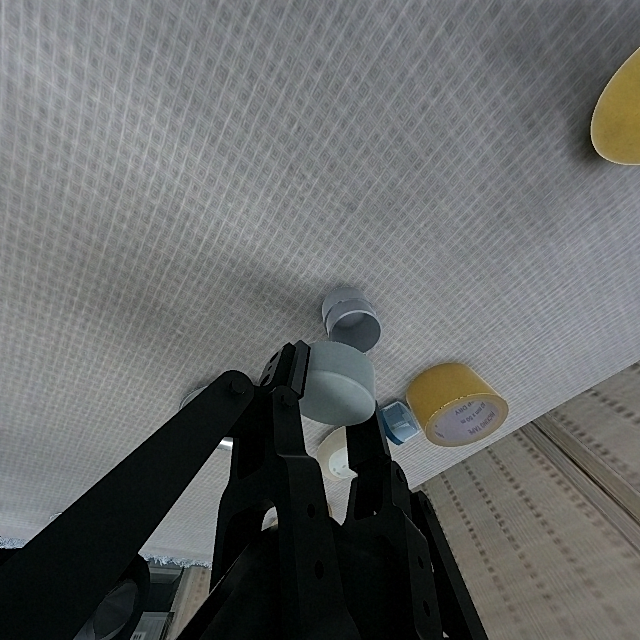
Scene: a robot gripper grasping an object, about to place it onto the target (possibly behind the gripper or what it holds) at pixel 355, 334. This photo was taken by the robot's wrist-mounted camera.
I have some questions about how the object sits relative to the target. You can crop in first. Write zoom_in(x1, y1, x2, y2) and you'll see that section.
zoom_in(240, 270, 440, 470)
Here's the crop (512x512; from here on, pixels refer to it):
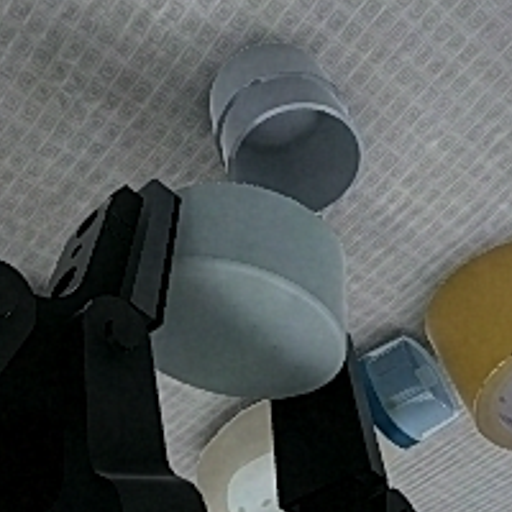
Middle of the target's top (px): [296, 166]
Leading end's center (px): [238, 258]
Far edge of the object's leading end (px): [263, 319]
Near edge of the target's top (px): [281, 105]
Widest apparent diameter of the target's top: 141 px
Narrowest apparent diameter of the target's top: 115 px
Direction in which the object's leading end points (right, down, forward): [0.21, -0.60, 0.77]
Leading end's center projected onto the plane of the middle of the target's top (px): [222, 168]
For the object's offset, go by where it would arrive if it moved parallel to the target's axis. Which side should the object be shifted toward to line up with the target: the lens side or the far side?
the far side
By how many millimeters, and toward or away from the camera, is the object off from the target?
6.9 mm toward the camera.
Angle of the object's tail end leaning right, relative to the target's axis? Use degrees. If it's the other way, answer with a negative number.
-17.7
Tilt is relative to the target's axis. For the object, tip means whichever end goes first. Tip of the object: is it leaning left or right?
Right.
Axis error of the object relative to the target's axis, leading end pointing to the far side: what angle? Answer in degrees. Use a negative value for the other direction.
-5.3
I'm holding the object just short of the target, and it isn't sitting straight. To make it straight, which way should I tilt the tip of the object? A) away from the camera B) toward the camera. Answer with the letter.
A
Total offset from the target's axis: 23.8 mm
